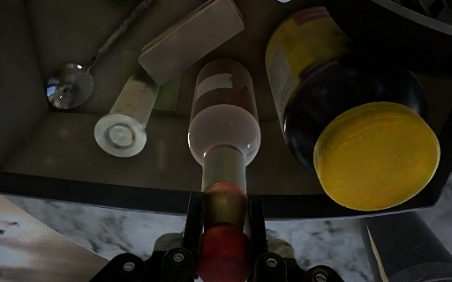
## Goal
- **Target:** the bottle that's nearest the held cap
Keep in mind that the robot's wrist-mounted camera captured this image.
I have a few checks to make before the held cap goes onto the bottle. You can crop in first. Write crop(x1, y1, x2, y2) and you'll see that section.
crop(180, 180, 280, 280)
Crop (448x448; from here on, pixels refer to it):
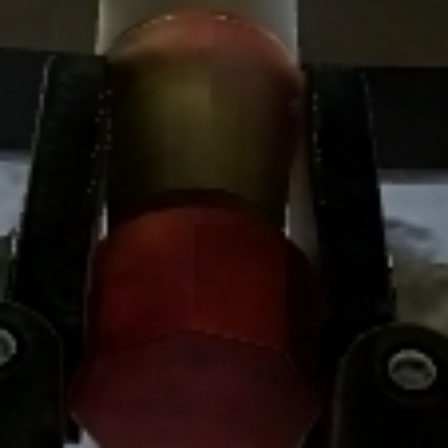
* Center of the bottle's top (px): [196, 249]
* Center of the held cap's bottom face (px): [198, 285]
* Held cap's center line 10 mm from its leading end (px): [196, 368]
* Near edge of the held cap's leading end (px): [198, 206]
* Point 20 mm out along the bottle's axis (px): [195, 410]
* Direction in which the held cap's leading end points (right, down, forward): [0.02, -0.58, 0.82]
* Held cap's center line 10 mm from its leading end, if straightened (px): [198, 365]
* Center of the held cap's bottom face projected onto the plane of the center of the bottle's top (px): [198, 248]
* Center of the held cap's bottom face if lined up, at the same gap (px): [195, 286]
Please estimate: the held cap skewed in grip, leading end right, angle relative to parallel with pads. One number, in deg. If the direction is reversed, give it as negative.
0
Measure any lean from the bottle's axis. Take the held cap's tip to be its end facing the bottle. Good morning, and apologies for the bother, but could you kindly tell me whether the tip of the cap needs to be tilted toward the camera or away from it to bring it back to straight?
Away
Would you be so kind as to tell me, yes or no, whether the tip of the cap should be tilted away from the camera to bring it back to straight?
Yes
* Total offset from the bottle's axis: 0.3 mm
